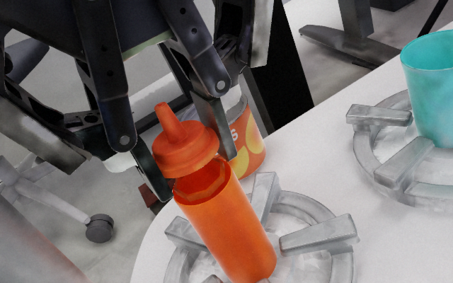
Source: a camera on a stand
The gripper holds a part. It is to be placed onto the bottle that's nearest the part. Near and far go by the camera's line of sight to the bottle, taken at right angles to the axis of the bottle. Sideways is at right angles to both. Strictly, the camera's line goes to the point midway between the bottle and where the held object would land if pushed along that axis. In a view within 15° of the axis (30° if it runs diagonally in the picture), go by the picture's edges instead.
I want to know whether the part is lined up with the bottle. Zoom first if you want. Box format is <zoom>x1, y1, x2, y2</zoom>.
<zoom>100, 60, 280, 240</zoom>
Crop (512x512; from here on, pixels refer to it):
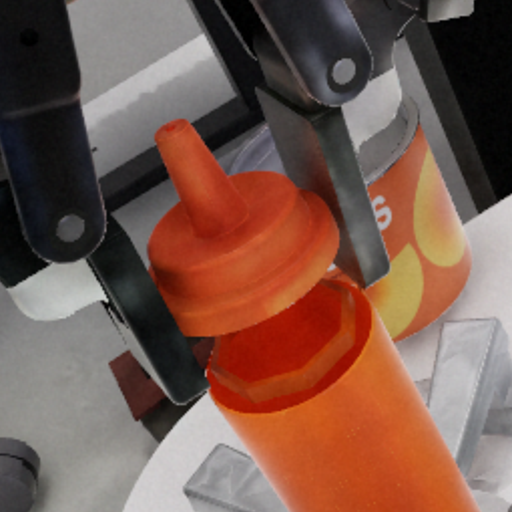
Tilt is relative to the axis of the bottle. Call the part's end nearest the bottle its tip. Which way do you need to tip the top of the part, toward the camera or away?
toward
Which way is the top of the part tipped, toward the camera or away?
away
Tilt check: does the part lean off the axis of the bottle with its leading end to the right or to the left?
left
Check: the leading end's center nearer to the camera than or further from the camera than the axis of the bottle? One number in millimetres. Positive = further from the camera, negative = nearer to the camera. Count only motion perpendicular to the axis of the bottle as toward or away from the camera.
-3.3
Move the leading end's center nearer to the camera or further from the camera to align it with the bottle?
further
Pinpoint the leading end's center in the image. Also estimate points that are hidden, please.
[247, 270]
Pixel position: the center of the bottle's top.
[280, 328]
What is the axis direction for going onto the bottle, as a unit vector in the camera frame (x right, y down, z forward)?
[0.36, 0.74, 0.56]
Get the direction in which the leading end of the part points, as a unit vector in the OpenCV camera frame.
[0.34, 0.80, 0.50]
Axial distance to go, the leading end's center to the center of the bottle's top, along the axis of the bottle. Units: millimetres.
17.1 mm
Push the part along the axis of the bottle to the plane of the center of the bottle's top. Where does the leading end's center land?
[286, 337]
